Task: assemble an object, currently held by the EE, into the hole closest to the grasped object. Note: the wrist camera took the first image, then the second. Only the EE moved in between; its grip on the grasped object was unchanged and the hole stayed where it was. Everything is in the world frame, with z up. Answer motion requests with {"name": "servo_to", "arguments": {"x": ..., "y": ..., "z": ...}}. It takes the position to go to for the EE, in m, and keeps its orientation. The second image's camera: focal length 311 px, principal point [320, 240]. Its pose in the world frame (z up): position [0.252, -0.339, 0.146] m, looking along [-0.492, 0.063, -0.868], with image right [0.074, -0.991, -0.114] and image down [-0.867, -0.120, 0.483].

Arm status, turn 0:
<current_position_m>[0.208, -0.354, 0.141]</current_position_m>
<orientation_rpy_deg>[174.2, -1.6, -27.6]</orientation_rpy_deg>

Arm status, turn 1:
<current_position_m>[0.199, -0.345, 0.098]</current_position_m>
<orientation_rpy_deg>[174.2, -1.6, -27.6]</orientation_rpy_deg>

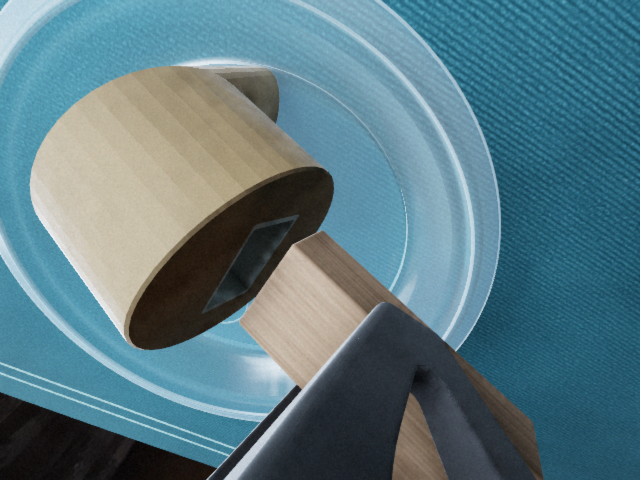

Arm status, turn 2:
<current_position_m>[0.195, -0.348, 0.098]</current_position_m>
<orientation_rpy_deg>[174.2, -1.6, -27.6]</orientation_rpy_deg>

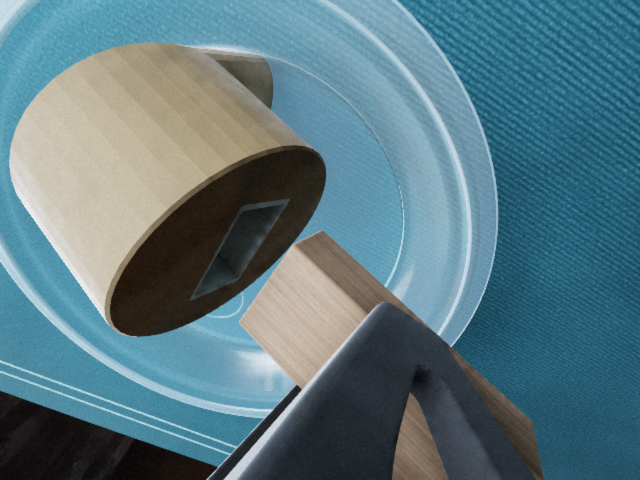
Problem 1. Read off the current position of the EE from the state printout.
[0.195, -0.348, 0.098]
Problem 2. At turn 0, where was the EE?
[0.208, -0.354, 0.141]
